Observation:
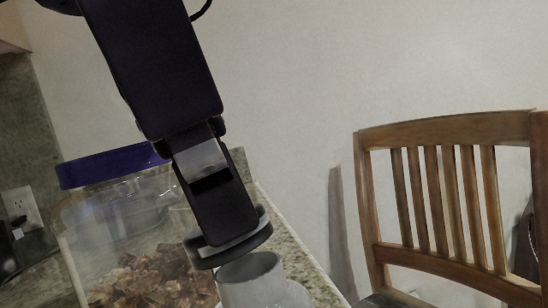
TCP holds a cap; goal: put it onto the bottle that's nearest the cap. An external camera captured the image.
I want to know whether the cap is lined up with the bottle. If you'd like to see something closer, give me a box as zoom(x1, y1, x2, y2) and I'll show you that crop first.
zoom(140, 168, 280, 308)
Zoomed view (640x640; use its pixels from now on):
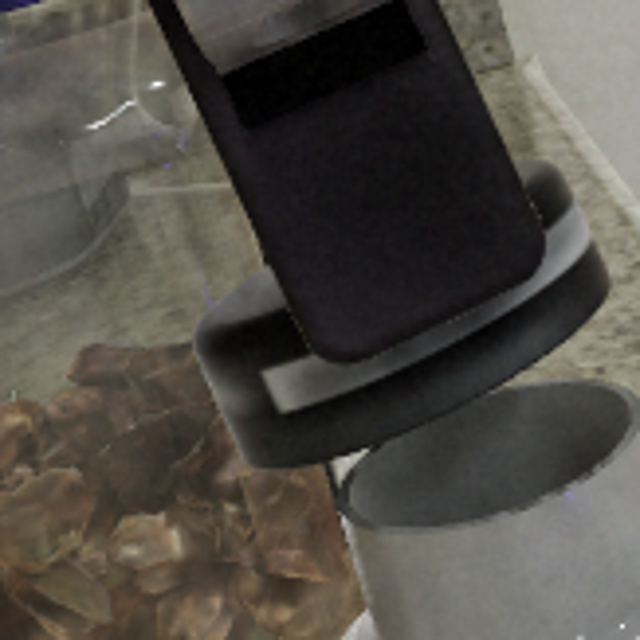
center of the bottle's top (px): [490, 449]
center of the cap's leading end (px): [431, 365]
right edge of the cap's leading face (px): [611, 278]
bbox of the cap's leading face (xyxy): [244, 271, 613, 474]
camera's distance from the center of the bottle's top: 16.8 cm
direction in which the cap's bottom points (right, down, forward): [0.40, 0.91, 0.04]

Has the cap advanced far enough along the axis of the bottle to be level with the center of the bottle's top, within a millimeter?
no
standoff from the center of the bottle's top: 9.5 mm
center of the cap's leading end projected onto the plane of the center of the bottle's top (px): [456, 451]

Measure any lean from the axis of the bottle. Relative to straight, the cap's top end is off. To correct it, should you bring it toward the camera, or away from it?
toward

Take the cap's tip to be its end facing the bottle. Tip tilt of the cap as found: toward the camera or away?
As found, the tip is tilted 5.6° toward the camera.

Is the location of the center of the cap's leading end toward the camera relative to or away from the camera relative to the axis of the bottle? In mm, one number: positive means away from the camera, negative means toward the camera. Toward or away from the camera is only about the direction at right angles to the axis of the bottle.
2.3

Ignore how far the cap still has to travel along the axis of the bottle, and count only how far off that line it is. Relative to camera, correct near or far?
Near

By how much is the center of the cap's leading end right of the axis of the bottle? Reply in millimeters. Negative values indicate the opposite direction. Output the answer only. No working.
-3.4

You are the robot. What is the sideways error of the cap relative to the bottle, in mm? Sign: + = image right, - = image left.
-3.4 mm

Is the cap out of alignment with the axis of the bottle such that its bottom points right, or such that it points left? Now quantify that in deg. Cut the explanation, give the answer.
right, 8.2°

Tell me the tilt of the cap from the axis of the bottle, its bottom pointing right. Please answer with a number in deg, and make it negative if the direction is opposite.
8.2
